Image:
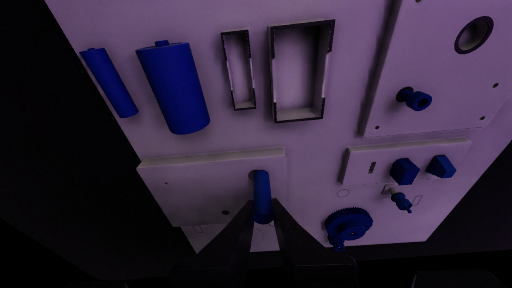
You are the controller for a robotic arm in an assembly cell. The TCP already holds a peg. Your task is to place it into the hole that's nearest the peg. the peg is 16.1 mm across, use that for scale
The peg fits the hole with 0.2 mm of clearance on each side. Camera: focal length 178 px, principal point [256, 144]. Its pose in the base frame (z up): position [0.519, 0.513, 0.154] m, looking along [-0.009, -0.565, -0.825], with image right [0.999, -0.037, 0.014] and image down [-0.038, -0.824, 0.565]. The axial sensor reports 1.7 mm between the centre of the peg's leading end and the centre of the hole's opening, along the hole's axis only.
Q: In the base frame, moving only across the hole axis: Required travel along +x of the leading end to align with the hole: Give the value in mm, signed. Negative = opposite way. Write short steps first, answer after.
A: Move right ≈ -5.3 mm, along [1.00, 0.00, 0.00]
Move to the far side ≈ 2.2 mm, along [0.00, -1.00, 0.00]
x: -5.3 × 1.0 + 2.2 × 0.0 = -5.3 mm
Answer: -5.3

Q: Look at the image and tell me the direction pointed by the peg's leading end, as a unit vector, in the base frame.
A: [0.00, 0.00, -1.00]

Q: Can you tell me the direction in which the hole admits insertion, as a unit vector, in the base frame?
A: [0.00, 0.00, -1.00]

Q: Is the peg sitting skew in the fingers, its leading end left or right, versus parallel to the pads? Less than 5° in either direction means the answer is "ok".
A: ok
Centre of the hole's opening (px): [256, 175]
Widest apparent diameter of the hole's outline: 16 px
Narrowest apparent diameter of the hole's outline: 12 px
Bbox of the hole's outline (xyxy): [248, 169, 264, 181]
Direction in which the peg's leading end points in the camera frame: [-0.02, -0.57, 0.82]
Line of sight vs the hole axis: 45°
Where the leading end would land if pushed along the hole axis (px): [261, 174]
